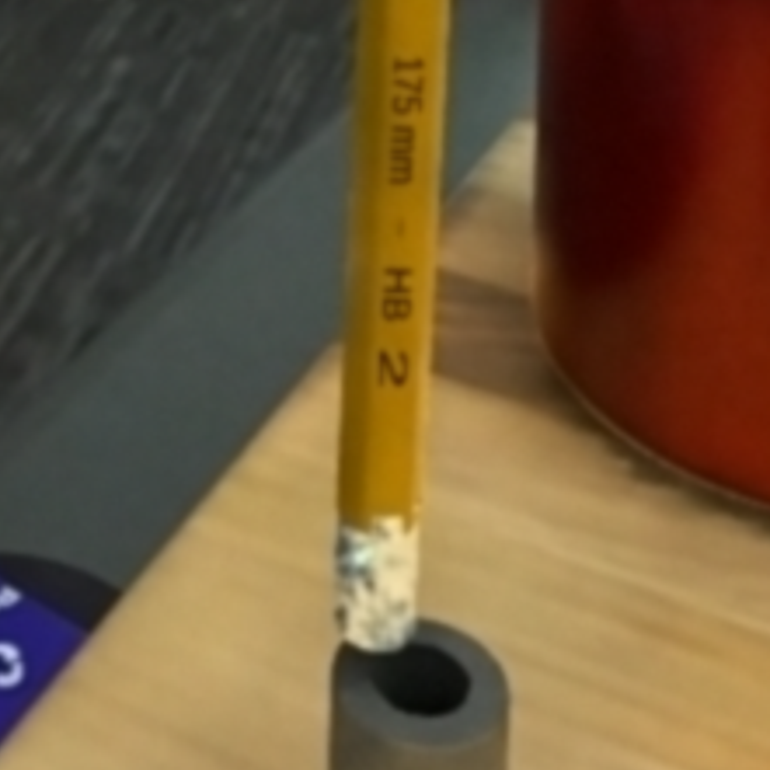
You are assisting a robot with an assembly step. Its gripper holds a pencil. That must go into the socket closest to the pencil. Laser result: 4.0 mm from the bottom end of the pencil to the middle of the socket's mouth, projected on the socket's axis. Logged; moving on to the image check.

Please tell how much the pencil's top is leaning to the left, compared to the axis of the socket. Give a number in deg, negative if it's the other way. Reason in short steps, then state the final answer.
Bottom at x=374, y=621
50 mm back along its center line: x=397, y=137
If it were straight, that would be at x=388, y=130
The difference has a component of 9.2 px to the right
At about 11.36 px/mm, that's 9.2 / 11.36 = 0.8 mm
Its top leans asin(0.8 / 50) = 1° that way, so its bottom points to the left
=> -1
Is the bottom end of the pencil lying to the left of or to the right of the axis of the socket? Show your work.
Bottom at x=374, y=621, socket at x=419, y=678
Gap along the axis ≈ 4.0 mm
Pushed straight in, it lands at x=373, y=659
Its miss has a component of 47.2 px to the left
Scale that way ≈ 10.91 px/mm
Offset = 47.2 / 10.91 = 4.3 mm
=> Left
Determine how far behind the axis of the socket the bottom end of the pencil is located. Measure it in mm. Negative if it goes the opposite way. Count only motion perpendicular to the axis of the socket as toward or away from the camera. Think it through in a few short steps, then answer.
Bottom at x=374, y=621, socket at x=419, y=678
Gap along the axis ≈ 4.0 mm
Pushed straight in, it lands at x=373, y=659
Its miss has a component of 12.5 px away from the viewer
Scale that way ≈ 7.73 px/mm
Offset = 12.5 / 7.73 = 1.6 mm
=> +1.6
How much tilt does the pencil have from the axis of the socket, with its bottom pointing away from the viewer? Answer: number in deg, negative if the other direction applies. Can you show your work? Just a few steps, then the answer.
Bottom at x=374, y=621
50 mm back along its center line: x=397, y=137
If it were straight, that would be at x=388, y=130
The difference has a component of 6.2 px toward the viewer
At about 5.35 px/mm, that's 6.2 / 5.35 = 1.2 mm
Its top leans asin(1.2 / 50) = 1° that way, so its bottom points away from the viewer
=> +1
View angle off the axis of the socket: 50°
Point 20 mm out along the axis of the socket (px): x=426, y=486
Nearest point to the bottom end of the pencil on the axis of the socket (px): x=421, y=640
